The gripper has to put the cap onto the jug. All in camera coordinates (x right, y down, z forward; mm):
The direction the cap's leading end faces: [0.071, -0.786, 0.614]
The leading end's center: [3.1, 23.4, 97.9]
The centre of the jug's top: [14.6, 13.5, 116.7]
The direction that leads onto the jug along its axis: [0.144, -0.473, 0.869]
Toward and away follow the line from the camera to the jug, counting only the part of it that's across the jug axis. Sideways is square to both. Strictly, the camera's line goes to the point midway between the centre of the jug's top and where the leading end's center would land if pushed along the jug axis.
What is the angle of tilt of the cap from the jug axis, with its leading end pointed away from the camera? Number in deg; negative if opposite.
-23

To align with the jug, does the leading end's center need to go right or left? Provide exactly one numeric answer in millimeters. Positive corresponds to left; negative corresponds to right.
-8.3

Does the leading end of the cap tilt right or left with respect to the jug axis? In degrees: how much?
Left, 5 degrees
